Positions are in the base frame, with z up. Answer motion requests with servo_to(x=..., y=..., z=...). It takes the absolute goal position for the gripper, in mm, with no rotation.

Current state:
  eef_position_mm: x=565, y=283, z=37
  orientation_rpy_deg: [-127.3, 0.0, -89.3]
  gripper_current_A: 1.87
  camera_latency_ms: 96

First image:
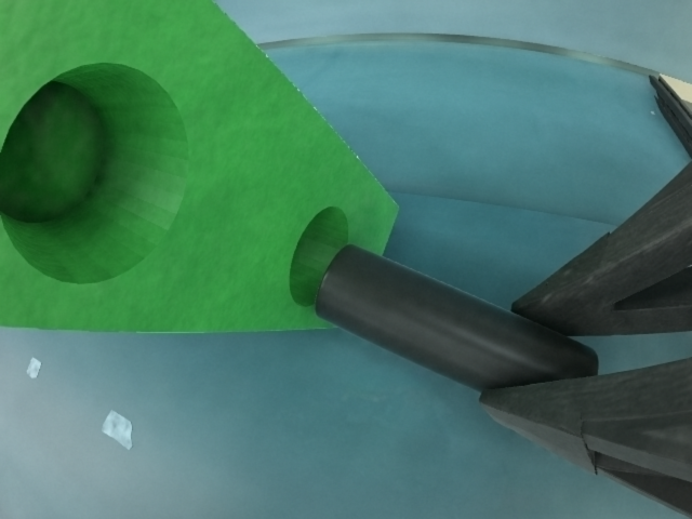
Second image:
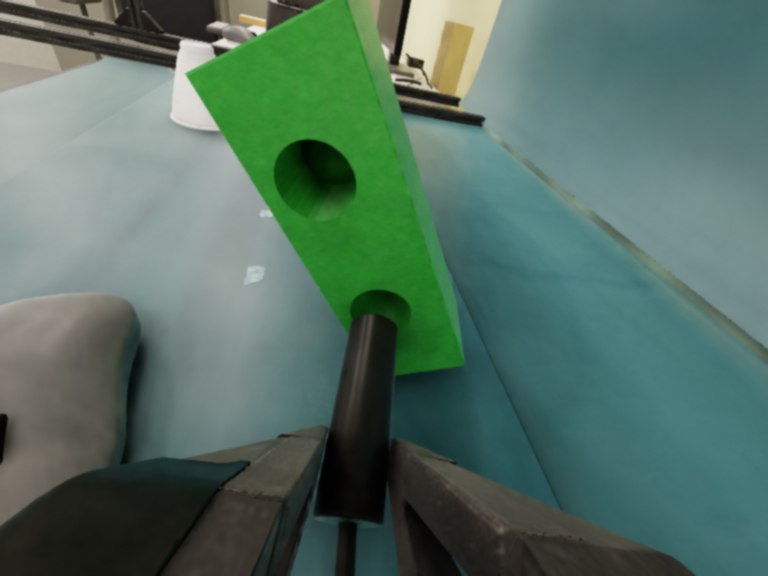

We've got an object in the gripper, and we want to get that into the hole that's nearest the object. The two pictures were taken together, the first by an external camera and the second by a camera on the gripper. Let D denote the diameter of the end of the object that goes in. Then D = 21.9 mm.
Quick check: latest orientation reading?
[-127.3, 0.0, -89.3]
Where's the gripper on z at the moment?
37 mm
